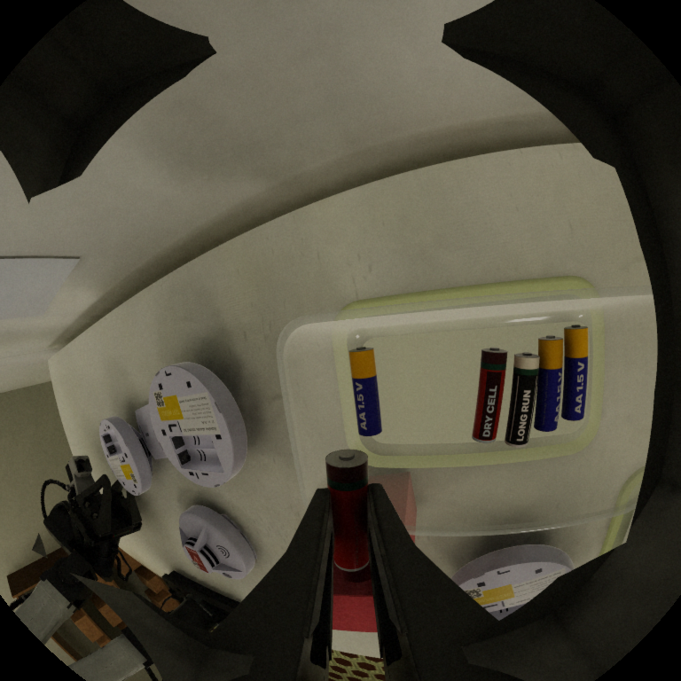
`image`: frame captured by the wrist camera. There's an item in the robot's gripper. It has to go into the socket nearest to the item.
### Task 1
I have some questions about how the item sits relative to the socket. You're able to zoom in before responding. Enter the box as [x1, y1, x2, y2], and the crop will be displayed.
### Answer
[250, 410, 430, 590]
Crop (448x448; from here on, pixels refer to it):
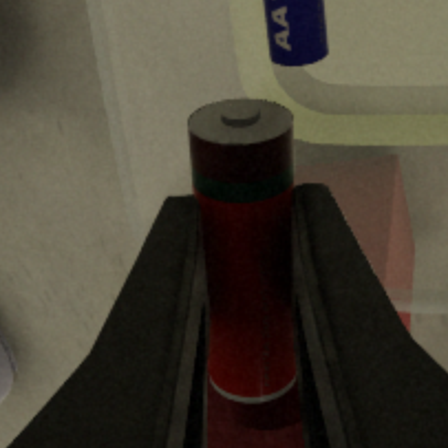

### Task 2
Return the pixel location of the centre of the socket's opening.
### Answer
(274, 395)

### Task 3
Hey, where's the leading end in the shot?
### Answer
(253, 374)

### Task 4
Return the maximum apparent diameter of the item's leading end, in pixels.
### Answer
87

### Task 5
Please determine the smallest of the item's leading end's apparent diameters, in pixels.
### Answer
57

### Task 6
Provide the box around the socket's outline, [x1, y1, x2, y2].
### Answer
[226, 362, 324, 430]

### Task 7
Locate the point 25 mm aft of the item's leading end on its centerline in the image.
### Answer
(247, 260)

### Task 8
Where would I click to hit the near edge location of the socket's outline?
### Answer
(286, 427)

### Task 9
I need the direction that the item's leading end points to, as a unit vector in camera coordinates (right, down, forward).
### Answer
[0.05, 1.00, 0.06]

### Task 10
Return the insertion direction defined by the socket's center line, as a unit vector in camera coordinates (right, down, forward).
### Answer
[0.24, 0.97, 0.04]

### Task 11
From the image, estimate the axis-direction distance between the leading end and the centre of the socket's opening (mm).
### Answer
9.2

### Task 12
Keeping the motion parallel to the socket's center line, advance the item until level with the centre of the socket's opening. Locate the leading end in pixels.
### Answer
(265, 408)

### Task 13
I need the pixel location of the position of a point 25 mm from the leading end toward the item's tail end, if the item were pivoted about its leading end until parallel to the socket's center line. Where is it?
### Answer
(214, 262)

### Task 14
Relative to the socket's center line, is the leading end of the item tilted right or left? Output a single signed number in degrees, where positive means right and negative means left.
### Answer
-10.5

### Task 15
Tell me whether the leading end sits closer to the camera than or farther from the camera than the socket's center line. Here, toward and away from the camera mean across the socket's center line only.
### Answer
Closer

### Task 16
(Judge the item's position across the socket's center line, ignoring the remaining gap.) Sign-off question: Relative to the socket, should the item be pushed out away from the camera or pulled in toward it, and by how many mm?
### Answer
Out away from the camera, 2.4 mm

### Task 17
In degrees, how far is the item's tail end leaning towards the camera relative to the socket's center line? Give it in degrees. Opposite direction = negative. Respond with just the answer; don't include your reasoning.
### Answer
3.1

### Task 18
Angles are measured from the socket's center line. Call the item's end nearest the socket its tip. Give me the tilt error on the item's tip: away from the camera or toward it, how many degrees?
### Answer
Away from the camera, 3.1°
